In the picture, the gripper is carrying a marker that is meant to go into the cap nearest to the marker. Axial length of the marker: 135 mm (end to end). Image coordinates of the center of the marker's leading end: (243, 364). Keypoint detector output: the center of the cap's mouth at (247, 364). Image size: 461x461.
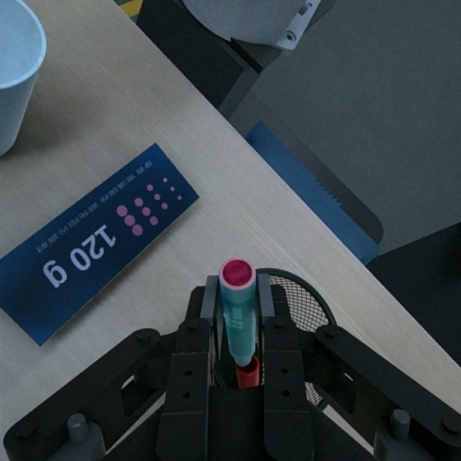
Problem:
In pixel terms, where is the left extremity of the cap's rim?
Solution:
(237, 364)
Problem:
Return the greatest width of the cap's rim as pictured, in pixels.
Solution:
20 px
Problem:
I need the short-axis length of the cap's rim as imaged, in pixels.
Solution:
18 px
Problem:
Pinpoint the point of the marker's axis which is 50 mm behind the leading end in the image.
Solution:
(241, 339)
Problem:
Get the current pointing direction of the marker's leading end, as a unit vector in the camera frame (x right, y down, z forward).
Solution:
[0.04, 0.56, 0.83]
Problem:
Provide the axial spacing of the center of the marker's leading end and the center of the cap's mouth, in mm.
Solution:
3 mm
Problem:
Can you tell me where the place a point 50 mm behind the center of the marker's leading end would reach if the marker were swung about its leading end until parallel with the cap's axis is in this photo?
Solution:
(240, 322)
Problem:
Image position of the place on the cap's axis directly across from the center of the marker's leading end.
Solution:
(247, 361)
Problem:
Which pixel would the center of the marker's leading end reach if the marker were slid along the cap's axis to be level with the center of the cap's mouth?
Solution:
(243, 366)
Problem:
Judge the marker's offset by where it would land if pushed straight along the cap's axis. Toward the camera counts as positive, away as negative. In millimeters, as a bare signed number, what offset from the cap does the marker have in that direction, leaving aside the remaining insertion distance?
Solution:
2
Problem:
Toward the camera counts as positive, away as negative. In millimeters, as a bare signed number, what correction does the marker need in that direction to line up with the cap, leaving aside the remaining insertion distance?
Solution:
-2
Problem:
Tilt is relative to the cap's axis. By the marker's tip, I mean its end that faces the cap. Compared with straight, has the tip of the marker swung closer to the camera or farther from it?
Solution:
farther
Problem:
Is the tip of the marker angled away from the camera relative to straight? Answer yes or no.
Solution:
yes
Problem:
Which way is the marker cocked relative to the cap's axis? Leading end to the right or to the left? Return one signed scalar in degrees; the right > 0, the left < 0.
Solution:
0
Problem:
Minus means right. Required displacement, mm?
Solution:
-3 mm
